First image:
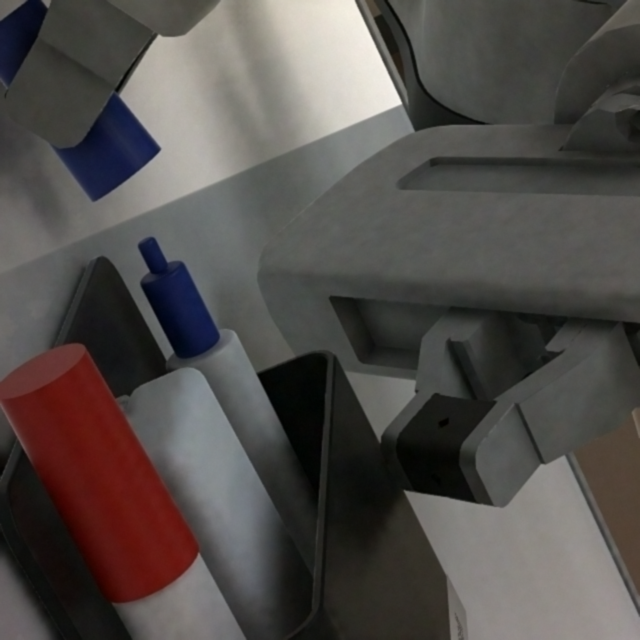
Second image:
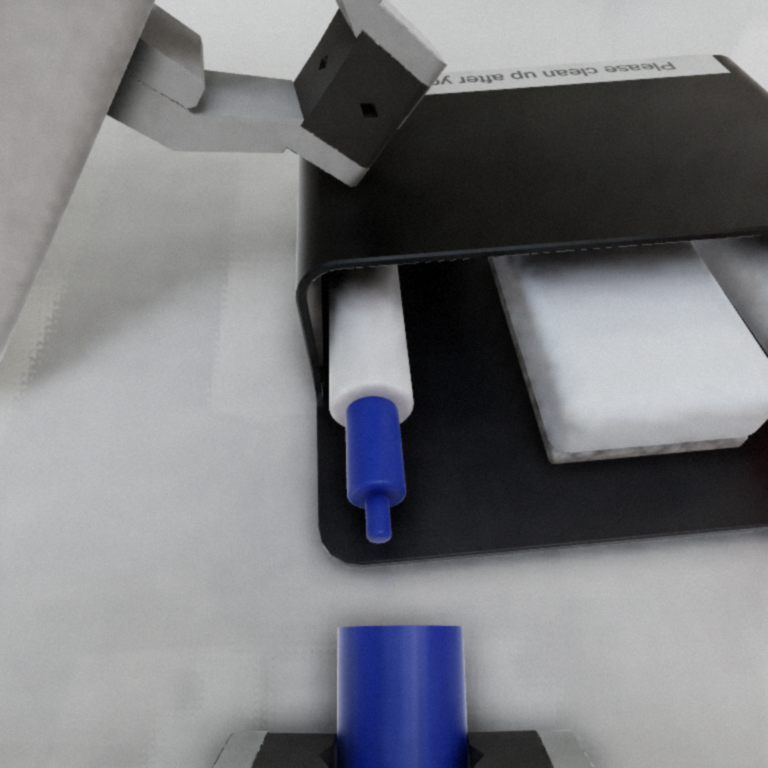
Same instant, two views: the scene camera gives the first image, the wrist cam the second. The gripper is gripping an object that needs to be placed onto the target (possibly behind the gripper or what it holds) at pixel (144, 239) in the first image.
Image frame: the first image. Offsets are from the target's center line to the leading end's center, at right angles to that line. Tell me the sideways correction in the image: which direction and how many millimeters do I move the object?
Left, 3.1 mm

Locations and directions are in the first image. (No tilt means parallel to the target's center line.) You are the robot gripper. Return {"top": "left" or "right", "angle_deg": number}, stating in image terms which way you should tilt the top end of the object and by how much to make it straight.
{"top": "right", "angle_deg": 10}

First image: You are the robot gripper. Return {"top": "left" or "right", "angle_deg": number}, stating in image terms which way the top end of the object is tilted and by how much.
{"top": "left", "angle_deg": 10}

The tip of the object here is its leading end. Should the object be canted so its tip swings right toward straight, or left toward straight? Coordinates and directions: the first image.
Left

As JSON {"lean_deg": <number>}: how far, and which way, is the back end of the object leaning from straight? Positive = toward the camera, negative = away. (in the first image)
{"lean_deg": -7}

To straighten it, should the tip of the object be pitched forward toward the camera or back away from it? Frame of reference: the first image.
The tip should be pitched back away from the camera.

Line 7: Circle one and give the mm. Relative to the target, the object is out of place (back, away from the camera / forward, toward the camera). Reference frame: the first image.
Forward, toward the camera, 3.1 mm
